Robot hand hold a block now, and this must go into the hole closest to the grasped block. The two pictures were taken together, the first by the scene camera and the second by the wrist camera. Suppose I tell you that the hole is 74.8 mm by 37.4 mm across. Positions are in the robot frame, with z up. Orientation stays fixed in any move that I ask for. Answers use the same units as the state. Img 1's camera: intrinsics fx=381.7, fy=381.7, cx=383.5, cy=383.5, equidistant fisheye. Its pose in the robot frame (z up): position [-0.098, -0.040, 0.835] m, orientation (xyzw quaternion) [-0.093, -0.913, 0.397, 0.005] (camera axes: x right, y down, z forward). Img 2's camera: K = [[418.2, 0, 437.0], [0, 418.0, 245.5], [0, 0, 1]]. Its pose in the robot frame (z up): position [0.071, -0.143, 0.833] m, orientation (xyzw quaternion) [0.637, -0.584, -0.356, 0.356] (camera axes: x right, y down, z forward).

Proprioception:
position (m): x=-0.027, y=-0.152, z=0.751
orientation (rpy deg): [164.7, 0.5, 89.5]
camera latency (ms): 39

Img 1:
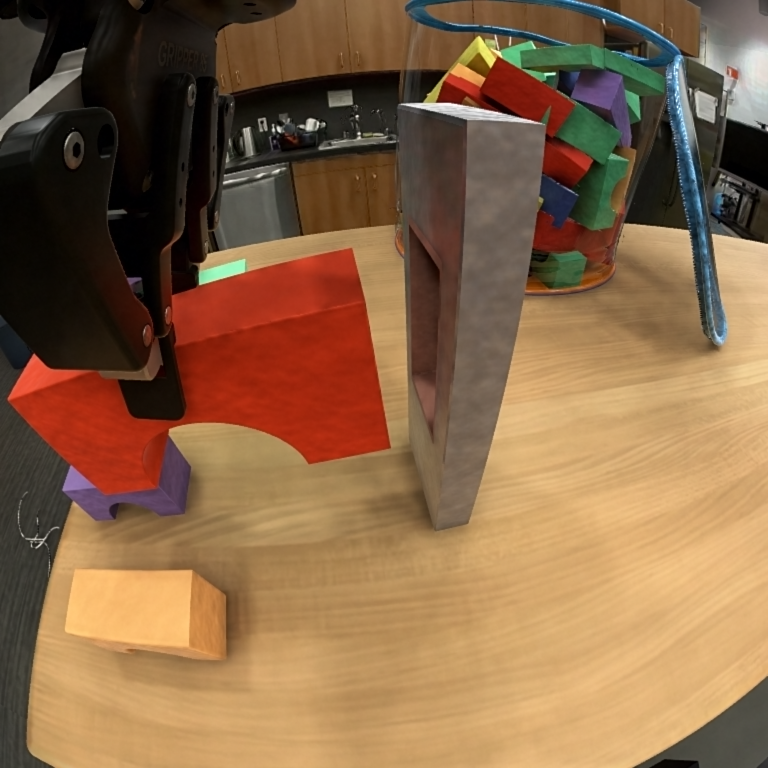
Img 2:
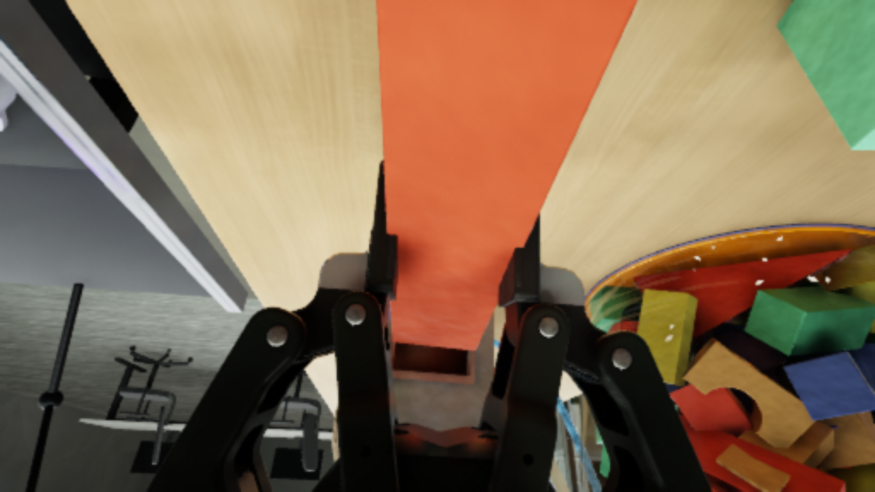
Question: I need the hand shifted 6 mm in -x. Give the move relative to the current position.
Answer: x=-0.006, y=0.000, z=0.000
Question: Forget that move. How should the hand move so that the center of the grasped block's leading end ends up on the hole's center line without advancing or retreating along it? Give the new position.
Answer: x=-0.027, y=-0.151, z=0.757
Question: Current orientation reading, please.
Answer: [164.7, 0.5, 89.5]
